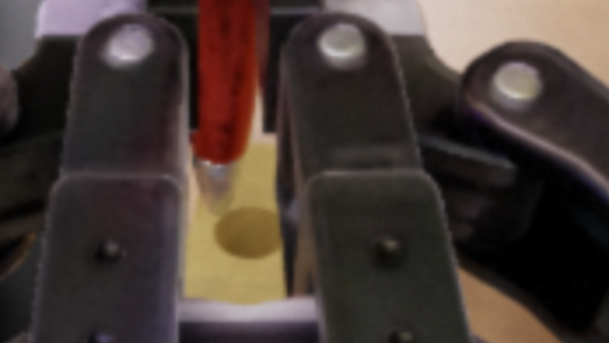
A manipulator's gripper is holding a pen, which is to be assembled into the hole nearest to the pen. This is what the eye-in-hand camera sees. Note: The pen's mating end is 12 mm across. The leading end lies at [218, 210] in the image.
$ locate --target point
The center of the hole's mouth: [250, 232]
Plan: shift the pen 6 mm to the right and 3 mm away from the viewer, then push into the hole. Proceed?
Not yet. Swing the pen's tail end 2 degrees away from the viewer, pivoting on its leading end. Then make that move, and push it straight in.
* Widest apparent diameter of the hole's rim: 74 px
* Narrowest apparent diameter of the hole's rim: 52 px
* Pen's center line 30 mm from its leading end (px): [220, 75]
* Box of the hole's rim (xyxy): [213, 207, 287, 258]
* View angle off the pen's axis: 46 degrees
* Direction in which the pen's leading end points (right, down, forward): [-0.03, 0.83, 0.56]
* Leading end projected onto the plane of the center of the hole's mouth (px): [218, 242]
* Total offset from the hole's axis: 6 mm
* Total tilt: 2 degrees
